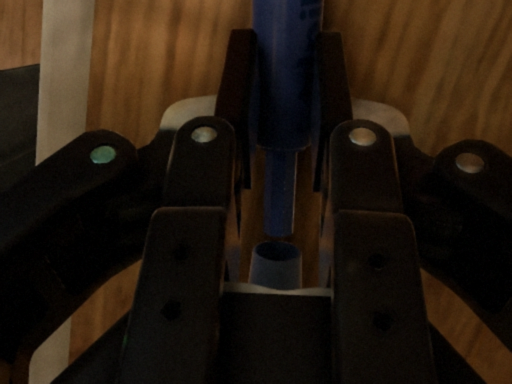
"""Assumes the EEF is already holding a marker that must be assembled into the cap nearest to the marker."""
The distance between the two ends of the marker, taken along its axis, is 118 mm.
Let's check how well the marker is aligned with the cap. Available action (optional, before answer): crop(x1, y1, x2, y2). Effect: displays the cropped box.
crop(190, 130, 360, 300)
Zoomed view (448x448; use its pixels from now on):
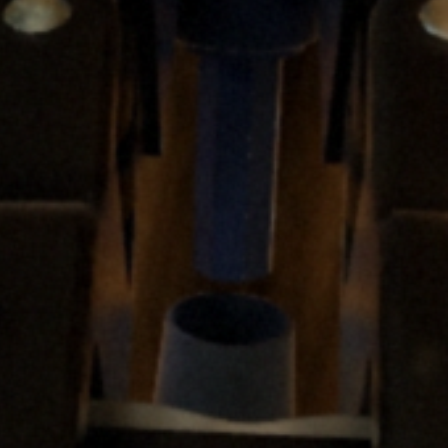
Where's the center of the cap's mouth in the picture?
(229, 318)
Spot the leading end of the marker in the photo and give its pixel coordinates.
(232, 266)
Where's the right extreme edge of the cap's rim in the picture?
(288, 322)
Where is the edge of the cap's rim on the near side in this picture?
(228, 345)
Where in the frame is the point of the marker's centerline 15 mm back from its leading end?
(237, 137)
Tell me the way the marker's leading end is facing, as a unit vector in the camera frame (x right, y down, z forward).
[-0.02, 0.94, 0.33]
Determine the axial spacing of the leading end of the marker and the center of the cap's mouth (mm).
7.3
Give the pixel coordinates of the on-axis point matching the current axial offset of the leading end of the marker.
(234, 259)
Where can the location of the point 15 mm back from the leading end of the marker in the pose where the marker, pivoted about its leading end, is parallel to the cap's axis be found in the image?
(241, 138)
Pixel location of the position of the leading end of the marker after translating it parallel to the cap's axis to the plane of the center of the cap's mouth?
(228, 325)
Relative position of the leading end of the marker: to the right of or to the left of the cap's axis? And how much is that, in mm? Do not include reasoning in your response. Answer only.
0.1 mm left
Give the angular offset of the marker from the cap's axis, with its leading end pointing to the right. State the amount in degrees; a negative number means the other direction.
+1.6
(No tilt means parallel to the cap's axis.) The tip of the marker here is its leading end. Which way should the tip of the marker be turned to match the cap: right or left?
Left
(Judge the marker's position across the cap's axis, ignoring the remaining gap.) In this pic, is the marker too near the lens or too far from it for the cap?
Too near
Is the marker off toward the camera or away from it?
toward
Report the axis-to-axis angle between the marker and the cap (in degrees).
1.6
